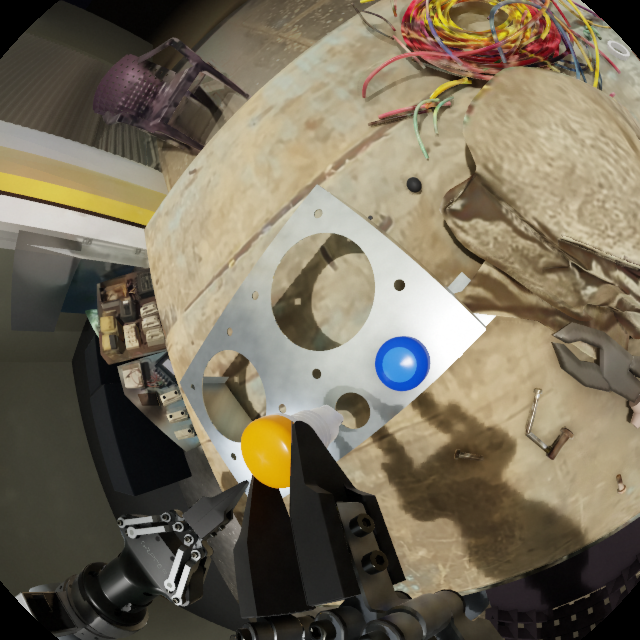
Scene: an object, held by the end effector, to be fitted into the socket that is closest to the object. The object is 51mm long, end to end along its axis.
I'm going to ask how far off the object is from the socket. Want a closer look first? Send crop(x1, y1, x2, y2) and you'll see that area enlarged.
crop(240, 350, 370, 480)
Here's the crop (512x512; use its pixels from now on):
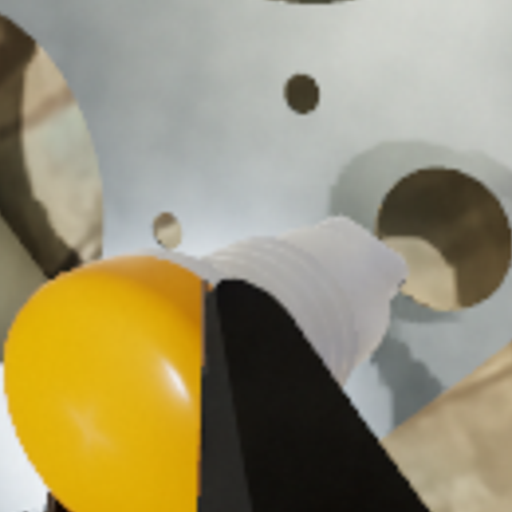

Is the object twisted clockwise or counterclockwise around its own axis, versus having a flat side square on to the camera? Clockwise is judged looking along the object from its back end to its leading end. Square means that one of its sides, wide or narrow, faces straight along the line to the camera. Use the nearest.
Counterclockwise

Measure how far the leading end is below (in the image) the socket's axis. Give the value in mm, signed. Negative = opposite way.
-1.2

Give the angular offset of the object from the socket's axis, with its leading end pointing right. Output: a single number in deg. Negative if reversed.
0

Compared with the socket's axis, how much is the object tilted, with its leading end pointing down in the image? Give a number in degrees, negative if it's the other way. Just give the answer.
-1

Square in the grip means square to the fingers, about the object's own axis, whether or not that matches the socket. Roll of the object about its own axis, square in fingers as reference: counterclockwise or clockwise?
Counterclockwise

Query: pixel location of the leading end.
(355, 277)

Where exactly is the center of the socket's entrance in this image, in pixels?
(442, 240)

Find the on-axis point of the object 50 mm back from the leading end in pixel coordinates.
(94, 425)

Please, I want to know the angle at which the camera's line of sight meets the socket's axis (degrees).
27°

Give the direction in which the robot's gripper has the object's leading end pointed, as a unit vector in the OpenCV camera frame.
[0.48, 0.03, 0.88]

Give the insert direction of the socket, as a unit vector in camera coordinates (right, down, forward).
[0.49, 0.04, 0.87]

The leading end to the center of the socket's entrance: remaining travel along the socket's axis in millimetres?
25.3 mm

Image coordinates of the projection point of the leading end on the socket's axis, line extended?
(361, 288)

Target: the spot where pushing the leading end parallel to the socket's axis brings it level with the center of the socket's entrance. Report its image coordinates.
(436, 231)

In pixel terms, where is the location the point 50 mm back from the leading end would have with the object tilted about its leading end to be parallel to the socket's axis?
(90, 417)
